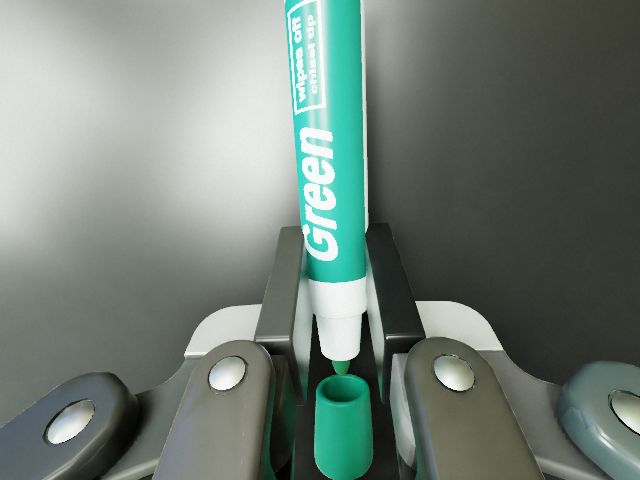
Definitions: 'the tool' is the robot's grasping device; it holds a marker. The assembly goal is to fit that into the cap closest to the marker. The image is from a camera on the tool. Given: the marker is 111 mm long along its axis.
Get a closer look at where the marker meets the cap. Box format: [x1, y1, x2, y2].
[280, 260, 500, 480]
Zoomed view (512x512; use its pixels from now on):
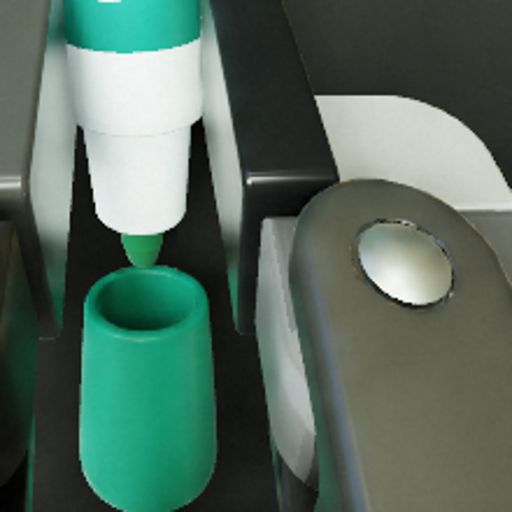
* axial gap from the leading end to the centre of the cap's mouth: 7.0 mm
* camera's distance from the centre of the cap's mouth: 9.9 cm
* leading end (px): [143, 260]
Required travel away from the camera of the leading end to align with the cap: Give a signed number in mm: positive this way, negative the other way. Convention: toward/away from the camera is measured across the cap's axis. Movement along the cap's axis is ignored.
3.0
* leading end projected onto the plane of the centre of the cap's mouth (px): [146, 313]
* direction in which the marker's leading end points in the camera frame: [0.06, 0.98, 0.19]
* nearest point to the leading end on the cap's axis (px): [141, 247]
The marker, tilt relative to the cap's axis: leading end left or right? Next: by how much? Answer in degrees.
left, 1°
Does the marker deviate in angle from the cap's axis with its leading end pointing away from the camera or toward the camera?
away
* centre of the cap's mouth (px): [145, 298]
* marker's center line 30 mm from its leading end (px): [132, 33]
